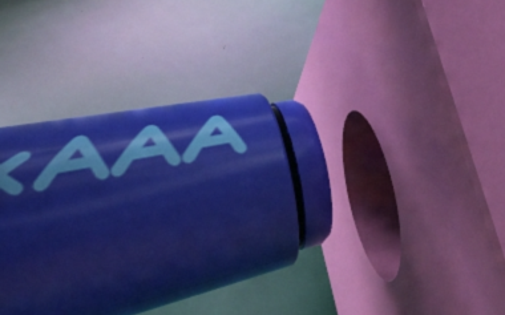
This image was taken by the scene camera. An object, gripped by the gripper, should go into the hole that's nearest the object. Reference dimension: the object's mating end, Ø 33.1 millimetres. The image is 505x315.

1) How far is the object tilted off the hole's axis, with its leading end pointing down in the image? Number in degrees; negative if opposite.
0

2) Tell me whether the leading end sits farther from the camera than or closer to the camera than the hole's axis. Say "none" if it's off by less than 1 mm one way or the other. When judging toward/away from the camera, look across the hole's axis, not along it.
closer

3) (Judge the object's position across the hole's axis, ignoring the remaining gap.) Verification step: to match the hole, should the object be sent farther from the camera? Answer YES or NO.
YES

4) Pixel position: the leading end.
[316, 168]

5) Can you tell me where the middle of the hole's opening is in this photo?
[368, 195]

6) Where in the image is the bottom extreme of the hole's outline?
[386, 281]

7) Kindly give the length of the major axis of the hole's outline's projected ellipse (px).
174 px

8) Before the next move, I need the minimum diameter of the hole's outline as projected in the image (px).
46 px

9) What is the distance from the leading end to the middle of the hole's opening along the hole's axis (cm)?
0.94 cm

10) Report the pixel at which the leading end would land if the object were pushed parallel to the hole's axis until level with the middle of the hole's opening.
[363, 158]

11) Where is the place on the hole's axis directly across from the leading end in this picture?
[322, 206]

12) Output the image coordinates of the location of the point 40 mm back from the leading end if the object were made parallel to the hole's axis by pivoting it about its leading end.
[82, 219]
